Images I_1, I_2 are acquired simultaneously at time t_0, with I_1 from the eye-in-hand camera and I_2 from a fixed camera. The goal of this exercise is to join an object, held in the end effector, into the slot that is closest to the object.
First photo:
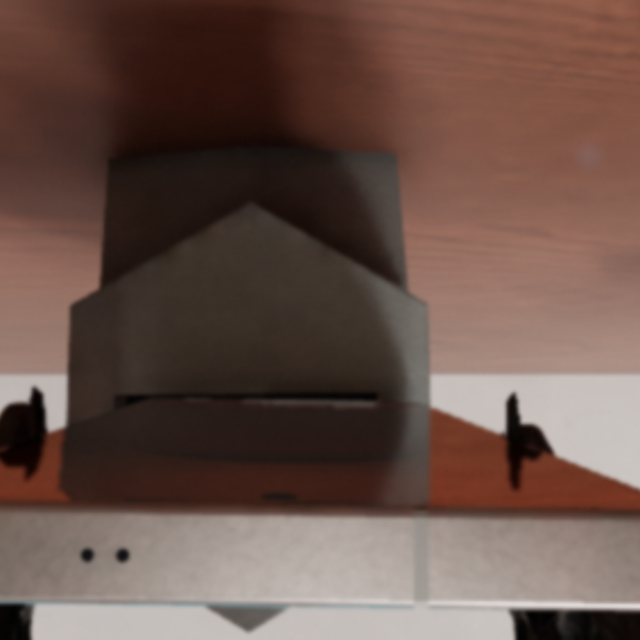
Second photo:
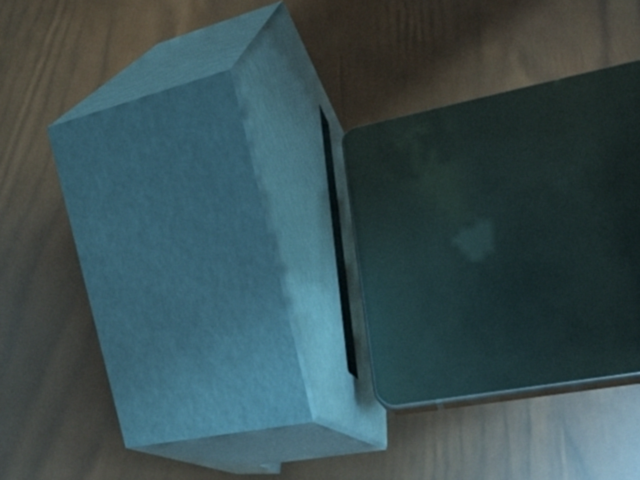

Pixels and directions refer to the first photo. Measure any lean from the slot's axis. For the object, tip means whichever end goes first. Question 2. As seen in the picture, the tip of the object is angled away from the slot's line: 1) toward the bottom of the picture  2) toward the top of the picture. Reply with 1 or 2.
1
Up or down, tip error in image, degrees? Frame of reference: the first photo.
Down 3°
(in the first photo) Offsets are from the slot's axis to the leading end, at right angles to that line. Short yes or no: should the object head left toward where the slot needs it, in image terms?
Yes
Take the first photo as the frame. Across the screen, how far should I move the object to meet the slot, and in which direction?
10 mm to the left
